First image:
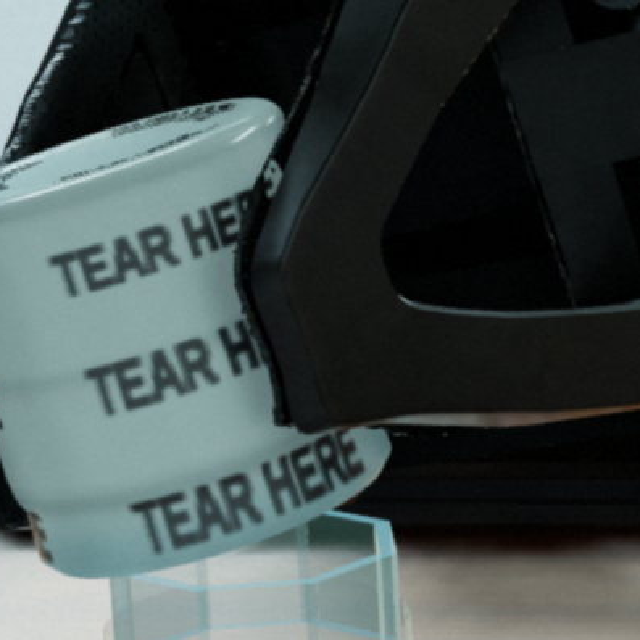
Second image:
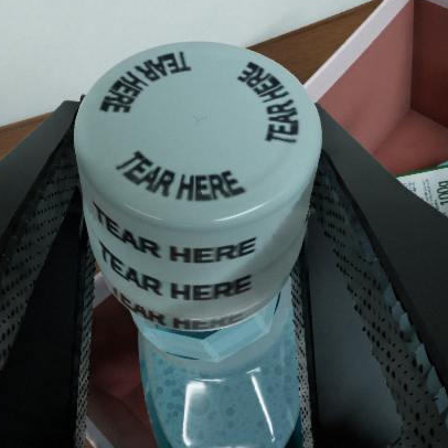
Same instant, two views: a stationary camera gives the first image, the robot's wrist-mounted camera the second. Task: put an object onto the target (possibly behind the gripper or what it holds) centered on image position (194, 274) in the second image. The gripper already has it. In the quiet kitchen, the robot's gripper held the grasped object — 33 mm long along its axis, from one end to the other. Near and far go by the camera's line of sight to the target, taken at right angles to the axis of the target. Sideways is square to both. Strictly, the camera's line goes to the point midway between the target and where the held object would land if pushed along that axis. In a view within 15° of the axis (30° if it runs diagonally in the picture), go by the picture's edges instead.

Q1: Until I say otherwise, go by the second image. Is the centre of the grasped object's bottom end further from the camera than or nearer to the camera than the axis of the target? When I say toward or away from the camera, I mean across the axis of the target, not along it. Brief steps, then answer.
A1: The second image: bottom at (195, 245), target at (194, 274)
The first image: bottom at (219, 512), target at (251, 546)
Let g be the gap along the axis, d the offset away from the second image's camera, and s the offset to the right in the second image
s ≈ 2.5 mm
In the second image it looks 4.0 mm out along the axis: 0.42 g + 0.91 d - 0.03 s = 4.0
In the first image it looks 3.1 mm out along the axis: 0.96 g - 0.28 d + 0.01 s = 3.1
Solving: g = 4.0 mm, d = 2.6 mm
Answer: Further
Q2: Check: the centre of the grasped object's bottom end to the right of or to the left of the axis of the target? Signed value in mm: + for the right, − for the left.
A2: +2.5
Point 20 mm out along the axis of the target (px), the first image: (236, 321)
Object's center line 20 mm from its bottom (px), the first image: (147, 293)
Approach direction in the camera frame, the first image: [0.05, 0.95, 0.29]
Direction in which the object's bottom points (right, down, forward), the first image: [0.29, 0.92, 0.26]
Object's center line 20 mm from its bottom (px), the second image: (197, 176)
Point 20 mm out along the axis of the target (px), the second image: (163, 223)
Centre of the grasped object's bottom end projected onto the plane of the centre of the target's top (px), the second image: (201, 254)
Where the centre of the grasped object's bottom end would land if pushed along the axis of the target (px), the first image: (222, 556)
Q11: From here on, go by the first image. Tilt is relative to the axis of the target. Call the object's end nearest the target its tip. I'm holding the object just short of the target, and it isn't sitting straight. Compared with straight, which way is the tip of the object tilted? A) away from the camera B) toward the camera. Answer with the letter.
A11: B
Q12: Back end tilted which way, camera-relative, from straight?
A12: Away from the camera.
